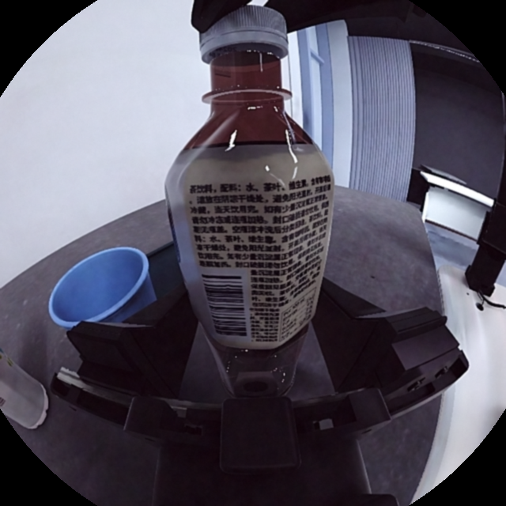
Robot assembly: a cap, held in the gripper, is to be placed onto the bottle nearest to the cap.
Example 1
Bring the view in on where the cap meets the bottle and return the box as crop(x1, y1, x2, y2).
crop(150, 0, 300, 150)
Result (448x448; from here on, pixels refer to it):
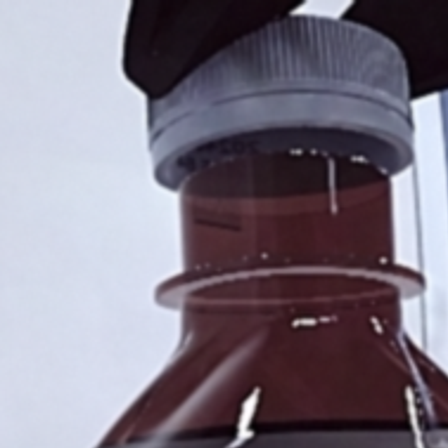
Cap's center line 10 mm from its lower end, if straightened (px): (281, 101)
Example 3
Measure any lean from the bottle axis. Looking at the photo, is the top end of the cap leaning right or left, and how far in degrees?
Left, 2.3°
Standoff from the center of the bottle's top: 0.003 m
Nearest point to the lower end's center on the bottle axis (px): (284, 166)
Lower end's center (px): (284, 166)
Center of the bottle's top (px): (285, 186)
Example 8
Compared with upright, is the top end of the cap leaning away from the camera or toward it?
toward
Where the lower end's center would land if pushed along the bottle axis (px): (285, 186)
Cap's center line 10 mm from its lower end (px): (277, 99)
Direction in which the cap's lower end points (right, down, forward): [0.07, 0.81, 0.59]
